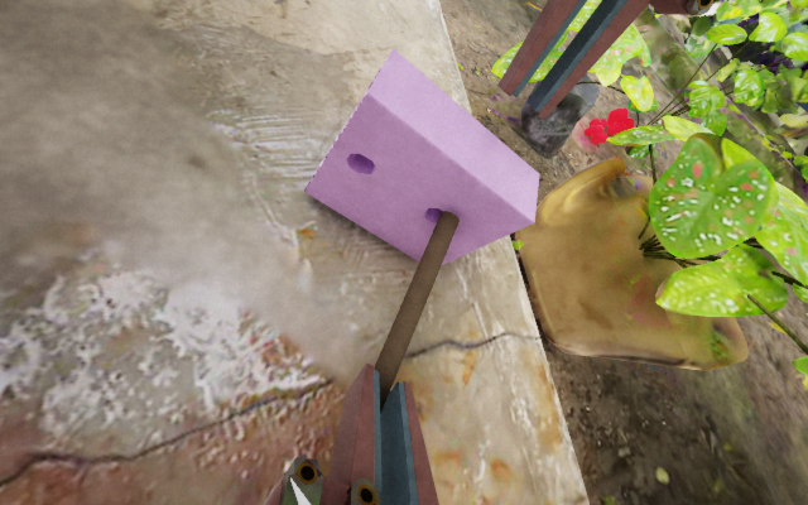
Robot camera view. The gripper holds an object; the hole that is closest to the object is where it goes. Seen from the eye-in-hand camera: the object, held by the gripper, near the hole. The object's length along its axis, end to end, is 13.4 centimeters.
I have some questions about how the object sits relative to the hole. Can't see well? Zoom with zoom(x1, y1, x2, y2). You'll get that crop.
zoom(390, 170, 520, 300)
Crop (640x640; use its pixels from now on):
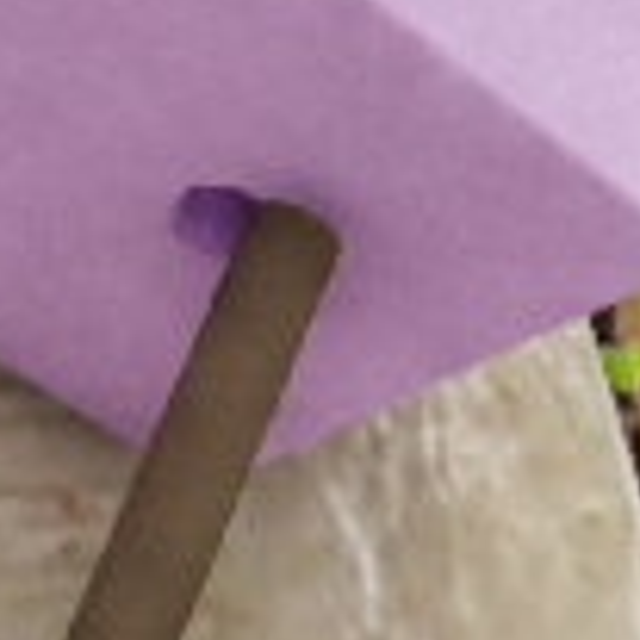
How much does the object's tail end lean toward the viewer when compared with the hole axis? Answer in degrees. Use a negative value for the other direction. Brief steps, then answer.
If it were straight, the object would be seen about 51° from end-on
It's seen about 59° from end-on
Its tail end leans 59 - 51 = 8° away from the viewer, so its leading end points toward the viewer
=> -8
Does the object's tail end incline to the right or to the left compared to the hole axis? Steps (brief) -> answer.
Leading end at (296, 228)
50 mm back along its center line: (148, 578)
If it were straight, that would be at (201, 573)
The difference has a component of 49.3 px to the left
At about 8.96 px/mm, that's 49.3 / 8.96 = 5.5 mm
Its tail end leans asin(5.5 / 50) = 6° that way, so its leading end points to the right
=> left
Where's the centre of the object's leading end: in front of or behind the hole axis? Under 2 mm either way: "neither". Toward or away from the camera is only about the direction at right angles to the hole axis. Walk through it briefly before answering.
Leading end at (296, 228), hole at (232, 228)
Gap along the axis ≈ 1.3 mm
Pushed straight in, it lands at (298, 220)
Its miss has a component of 25.0 px toward the viewer
Scale that way ≈ 4.94 px/mm
Offset = 25.0 / 4.94 = 5.1 mm
=> in front
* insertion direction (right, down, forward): [0.28, -0.81, 0.51]
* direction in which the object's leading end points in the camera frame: [0.39, -0.84, 0.38]
